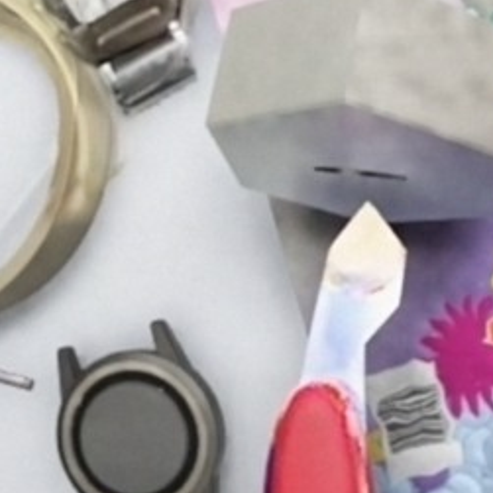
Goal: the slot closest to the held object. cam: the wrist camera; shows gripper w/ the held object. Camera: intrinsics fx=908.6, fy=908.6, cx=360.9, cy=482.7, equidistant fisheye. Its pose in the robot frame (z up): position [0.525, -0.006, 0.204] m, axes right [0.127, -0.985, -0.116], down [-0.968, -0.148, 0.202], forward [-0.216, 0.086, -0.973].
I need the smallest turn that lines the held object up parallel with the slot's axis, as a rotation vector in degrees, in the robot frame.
[-1, 17, -3]

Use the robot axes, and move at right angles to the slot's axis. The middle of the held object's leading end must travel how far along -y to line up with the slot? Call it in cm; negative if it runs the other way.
-0.16

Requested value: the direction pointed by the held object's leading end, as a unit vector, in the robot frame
[1.00, 0.06, 0.05]

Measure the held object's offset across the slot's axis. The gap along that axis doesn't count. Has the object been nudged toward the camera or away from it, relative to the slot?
Away from it

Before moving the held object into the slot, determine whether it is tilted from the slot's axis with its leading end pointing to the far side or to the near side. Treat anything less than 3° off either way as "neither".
near side

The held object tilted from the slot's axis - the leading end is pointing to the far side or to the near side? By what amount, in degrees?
near side, 16°

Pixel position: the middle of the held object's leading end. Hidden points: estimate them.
[369, 201]

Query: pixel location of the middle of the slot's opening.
[359, 172]

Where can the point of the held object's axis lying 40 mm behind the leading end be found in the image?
[353, 431]

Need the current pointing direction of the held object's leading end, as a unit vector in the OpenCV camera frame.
[0.07, -0.96, -0.26]

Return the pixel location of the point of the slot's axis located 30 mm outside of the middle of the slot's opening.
[331, 347]

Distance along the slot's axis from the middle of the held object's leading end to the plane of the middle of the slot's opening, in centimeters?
0.31 cm

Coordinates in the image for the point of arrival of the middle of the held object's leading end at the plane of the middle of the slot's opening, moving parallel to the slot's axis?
[371, 184]

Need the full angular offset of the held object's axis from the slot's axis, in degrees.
17°
